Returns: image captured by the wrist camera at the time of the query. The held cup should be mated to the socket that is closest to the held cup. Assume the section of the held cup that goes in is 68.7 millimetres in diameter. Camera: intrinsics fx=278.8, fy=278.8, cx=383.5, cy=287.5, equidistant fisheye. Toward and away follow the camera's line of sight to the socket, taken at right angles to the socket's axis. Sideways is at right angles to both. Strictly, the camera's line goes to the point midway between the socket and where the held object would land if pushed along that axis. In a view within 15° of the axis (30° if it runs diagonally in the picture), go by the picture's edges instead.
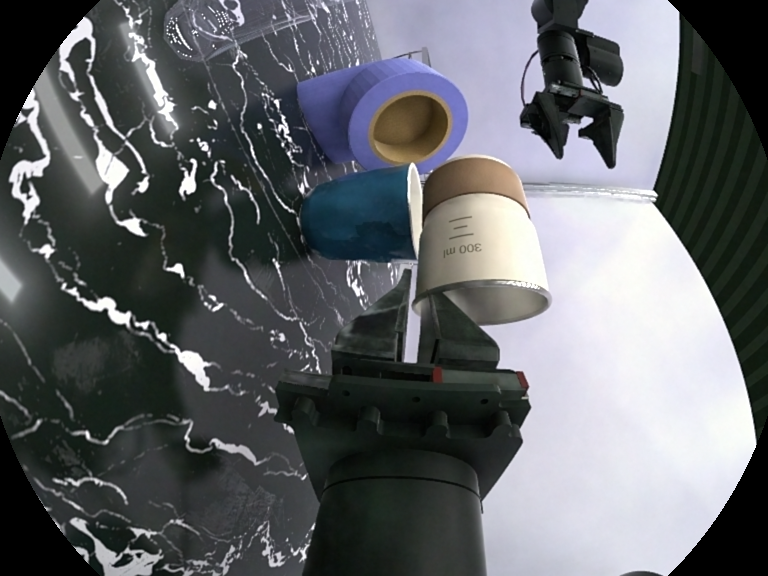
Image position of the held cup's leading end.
(471, 187)
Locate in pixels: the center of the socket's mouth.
(412, 130)
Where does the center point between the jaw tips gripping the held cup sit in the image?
(415, 293)
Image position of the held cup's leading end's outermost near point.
(452, 156)
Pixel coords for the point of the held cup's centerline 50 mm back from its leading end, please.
(478, 251)
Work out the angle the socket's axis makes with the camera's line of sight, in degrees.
36°
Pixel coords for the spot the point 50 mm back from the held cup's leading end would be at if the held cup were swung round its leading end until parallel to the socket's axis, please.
(509, 243)
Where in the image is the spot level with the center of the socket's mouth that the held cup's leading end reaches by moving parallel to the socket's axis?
(422, 125)
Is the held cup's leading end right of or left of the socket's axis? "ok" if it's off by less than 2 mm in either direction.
Right
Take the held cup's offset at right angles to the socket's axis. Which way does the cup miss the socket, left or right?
right
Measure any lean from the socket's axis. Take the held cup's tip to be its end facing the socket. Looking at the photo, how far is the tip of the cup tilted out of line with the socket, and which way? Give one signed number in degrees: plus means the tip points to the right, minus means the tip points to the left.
22°
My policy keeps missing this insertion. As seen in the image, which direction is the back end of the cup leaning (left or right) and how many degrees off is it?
Left, 22 degrees
